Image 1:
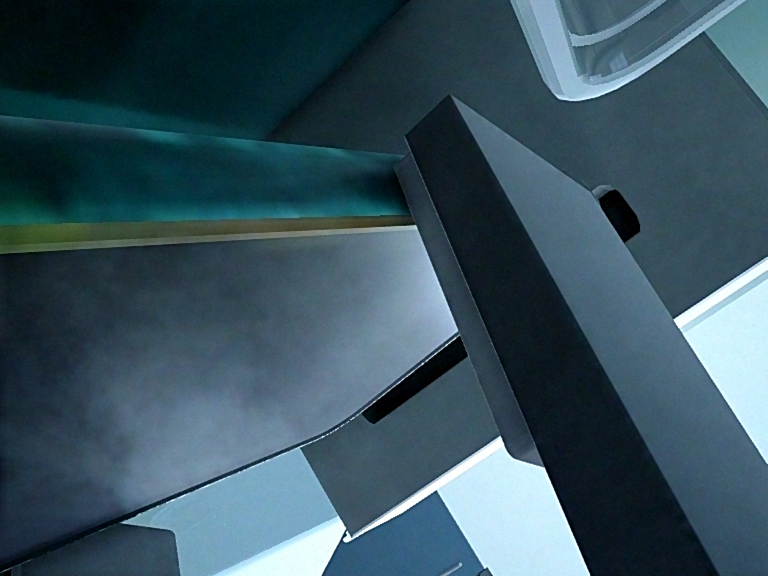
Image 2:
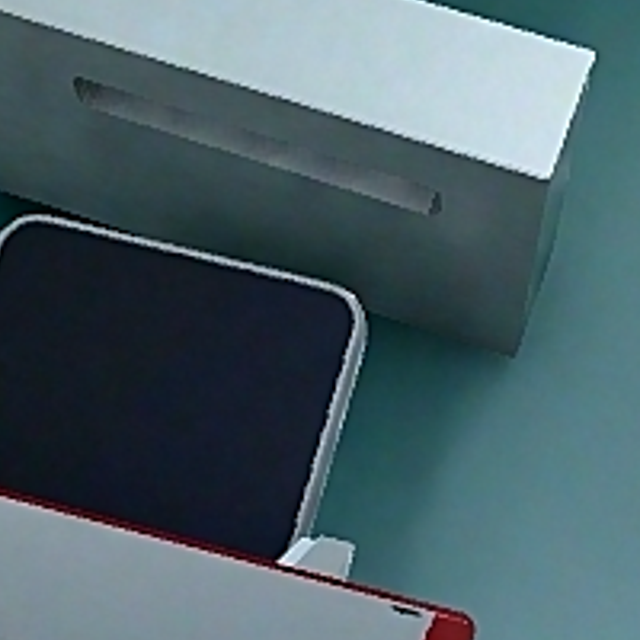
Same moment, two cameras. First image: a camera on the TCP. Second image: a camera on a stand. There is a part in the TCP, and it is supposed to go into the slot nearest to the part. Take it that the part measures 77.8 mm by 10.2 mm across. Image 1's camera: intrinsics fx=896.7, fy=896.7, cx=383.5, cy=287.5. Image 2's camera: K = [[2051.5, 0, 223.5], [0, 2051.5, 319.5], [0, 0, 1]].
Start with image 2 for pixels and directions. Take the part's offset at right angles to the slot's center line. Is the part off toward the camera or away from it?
toward
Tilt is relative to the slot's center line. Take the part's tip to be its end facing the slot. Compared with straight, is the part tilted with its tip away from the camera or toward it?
It's tilted with its tip away from the camera.
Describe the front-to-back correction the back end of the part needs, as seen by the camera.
Leaning away from the camera
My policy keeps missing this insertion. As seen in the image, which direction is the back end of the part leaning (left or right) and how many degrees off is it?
Right, 4 degrees
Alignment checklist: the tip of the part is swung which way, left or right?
left
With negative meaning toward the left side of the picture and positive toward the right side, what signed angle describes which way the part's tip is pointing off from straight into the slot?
-4°
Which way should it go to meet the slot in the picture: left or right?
Right
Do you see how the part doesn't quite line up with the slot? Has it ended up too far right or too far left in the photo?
It's ended up too far left.
